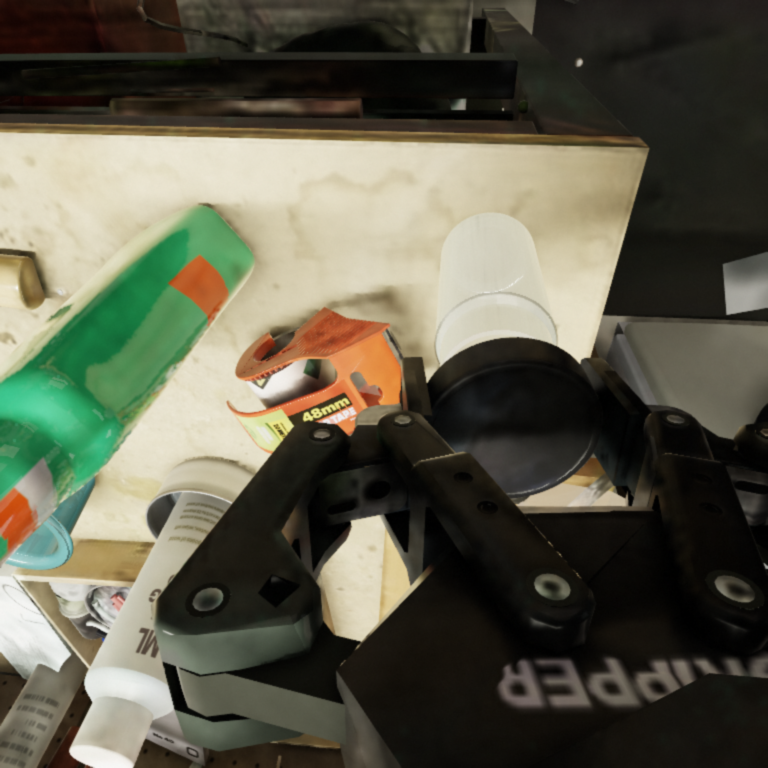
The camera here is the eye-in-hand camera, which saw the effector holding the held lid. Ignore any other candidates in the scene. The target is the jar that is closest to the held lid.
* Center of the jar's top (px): (498, 379)
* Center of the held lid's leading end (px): (504, 410)
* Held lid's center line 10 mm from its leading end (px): (509, 432)
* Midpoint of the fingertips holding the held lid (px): (496, 381)
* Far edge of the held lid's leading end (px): (509, 472)
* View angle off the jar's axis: 37 degrees
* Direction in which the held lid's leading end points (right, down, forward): [0.01, -0.57, 0.82]
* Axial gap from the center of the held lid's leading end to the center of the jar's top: 28.0 mm
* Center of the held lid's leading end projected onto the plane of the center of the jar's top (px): (498, 357)
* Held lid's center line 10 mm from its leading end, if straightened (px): (506, 433)
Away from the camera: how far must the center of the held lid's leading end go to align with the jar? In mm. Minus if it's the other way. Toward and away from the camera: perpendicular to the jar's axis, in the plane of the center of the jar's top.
9.5
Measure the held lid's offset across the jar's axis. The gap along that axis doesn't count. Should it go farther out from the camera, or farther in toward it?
Farther out from the camera, 9.5 mm.
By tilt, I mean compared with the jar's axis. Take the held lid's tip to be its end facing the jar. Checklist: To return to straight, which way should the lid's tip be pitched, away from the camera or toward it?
The tip should be pitched 2° toward the camera.
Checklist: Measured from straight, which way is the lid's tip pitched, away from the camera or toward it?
The tip is pitched 2° away from the camera.
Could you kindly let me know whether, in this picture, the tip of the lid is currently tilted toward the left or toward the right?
The tip is tilted toward the left.
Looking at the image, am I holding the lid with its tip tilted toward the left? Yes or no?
Yes
